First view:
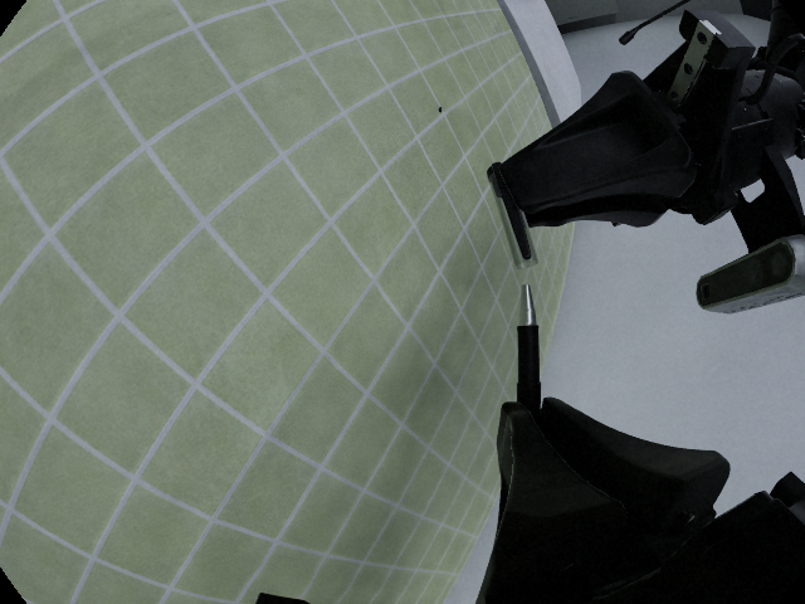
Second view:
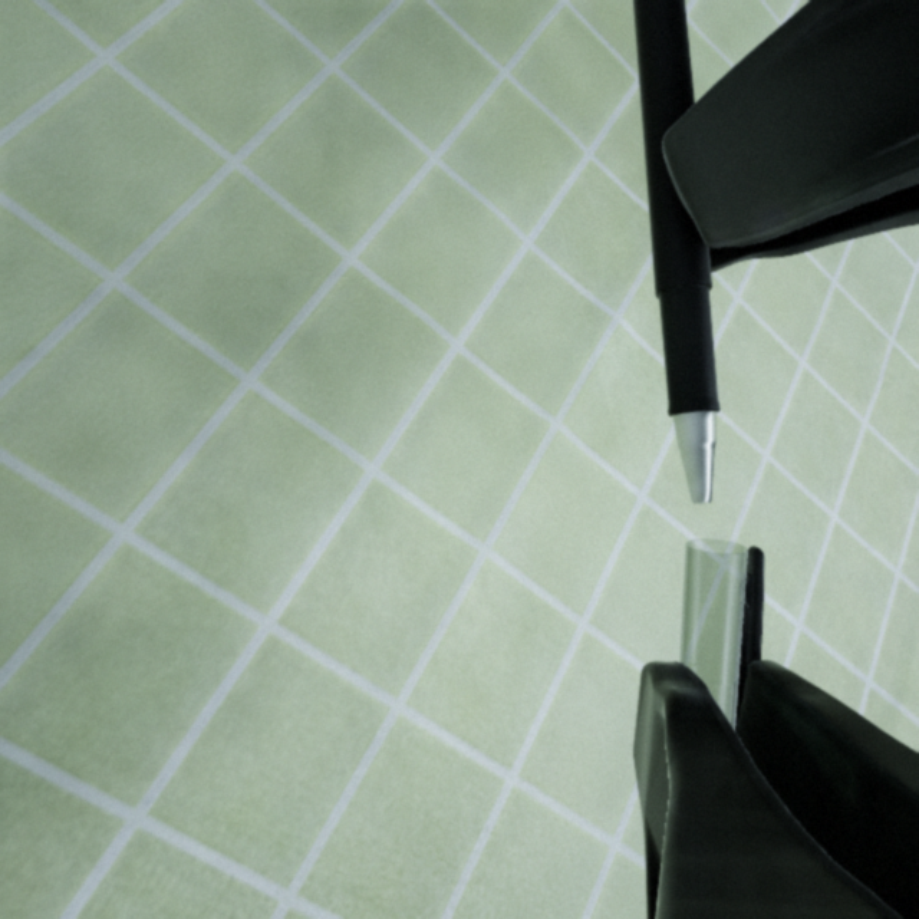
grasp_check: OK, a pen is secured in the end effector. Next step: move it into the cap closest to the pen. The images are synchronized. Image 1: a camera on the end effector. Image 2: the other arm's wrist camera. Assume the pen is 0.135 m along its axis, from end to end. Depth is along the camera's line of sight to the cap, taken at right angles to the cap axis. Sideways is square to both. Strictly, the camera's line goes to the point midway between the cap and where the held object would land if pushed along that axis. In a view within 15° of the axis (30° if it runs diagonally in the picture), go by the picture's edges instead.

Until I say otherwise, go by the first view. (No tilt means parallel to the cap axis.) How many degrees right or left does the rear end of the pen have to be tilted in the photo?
11° right.

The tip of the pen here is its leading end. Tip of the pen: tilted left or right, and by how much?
Right by 11°

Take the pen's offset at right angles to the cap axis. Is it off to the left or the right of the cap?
left

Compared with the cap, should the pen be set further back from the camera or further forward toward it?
Further forward

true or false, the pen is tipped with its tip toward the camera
true
